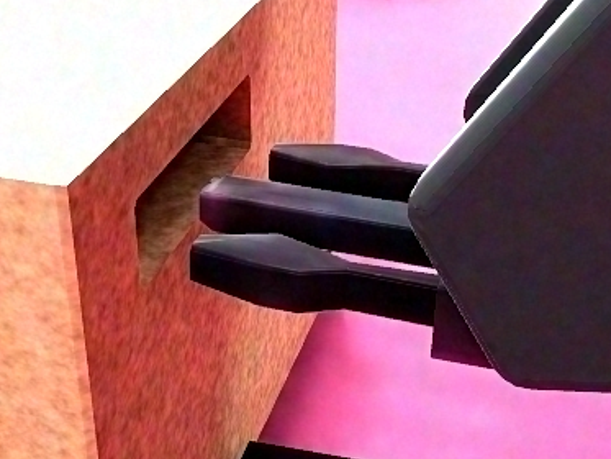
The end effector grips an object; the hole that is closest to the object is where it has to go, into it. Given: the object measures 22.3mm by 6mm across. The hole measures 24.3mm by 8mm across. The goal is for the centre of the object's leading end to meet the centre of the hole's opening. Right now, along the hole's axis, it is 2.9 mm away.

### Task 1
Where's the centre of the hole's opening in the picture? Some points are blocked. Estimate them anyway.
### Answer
[201, 170]

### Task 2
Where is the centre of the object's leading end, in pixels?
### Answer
[206, 200]

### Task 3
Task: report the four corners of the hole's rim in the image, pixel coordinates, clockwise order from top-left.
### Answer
[249, 72], [251, 147], [141, 293], [133, 202]

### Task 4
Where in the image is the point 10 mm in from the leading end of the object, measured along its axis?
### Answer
[329, 220]

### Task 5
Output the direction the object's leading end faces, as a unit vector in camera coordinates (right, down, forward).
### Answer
[-0.98, -0.15, 0.12]

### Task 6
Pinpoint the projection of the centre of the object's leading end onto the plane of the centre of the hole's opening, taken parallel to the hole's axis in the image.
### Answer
[171, 195]

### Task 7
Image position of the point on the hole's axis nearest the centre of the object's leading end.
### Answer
[234, 175]

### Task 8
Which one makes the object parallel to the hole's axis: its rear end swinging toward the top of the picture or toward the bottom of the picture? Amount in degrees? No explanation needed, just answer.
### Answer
up, 1.0°

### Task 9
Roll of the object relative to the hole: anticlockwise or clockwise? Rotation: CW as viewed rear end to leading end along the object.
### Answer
clockwise

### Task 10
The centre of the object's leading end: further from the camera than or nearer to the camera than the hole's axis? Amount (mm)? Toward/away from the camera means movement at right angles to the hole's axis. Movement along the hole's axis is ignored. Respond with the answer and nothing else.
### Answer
nearer, 6 mm

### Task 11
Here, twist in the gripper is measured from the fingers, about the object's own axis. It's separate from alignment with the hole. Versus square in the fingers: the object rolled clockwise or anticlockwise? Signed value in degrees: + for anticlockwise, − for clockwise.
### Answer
6.2
